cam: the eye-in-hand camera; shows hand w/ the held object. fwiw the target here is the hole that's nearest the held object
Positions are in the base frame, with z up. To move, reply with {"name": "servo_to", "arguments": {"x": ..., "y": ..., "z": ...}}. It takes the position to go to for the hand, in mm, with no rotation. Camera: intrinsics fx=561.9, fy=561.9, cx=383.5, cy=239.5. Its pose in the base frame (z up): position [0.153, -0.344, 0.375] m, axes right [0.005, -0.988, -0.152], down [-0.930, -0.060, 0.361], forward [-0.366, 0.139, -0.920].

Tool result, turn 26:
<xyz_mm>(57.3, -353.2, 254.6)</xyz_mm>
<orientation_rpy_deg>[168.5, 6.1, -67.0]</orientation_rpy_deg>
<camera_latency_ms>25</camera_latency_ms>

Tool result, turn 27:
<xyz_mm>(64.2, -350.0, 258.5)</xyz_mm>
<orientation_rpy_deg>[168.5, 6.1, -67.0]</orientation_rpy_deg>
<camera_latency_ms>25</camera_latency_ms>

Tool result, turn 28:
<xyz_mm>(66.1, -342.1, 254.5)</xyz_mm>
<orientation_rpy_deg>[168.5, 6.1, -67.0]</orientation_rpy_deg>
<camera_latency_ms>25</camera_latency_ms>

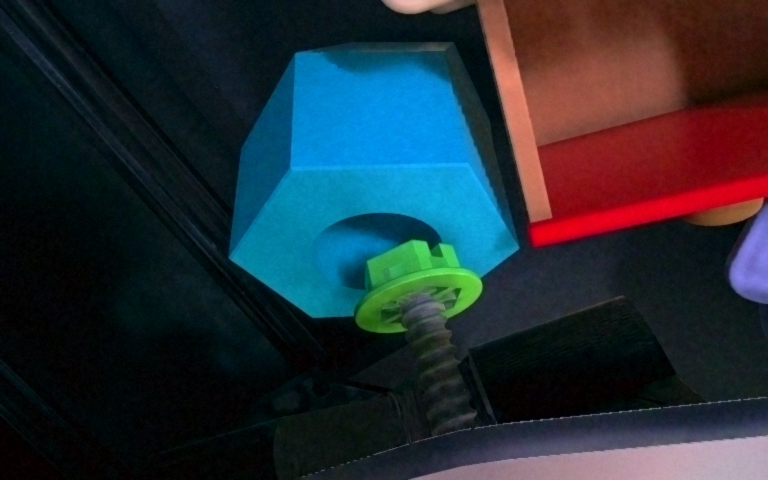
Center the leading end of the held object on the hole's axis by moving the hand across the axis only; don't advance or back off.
{"name": "servo_to", "arguments": {"x": 64.2, "y": -334.1, "z": 255.2}}

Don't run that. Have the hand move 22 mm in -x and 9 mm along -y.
{"name": "servo_to", "arguments": {"x": 44.1, "y": -351.1, "z": 254.5}}
